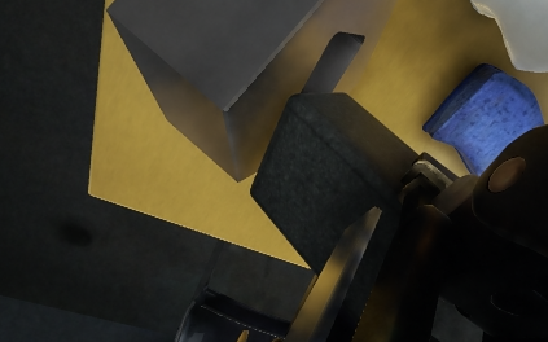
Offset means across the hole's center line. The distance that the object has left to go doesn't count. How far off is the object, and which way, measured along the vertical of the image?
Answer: 22.8 mm toward the bottom

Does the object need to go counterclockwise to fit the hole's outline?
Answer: No

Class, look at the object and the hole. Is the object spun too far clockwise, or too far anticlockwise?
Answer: anticlockwise

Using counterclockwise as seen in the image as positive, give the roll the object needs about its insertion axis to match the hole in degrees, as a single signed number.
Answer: -2

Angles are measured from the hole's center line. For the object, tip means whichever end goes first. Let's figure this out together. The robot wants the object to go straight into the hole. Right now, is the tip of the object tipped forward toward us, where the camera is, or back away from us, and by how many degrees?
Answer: Back away from us, 14 degrees.

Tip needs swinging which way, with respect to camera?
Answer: Toward the camera.

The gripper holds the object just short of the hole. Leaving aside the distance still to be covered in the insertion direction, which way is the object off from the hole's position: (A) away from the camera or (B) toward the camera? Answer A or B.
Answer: B

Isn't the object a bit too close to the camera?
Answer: Yes
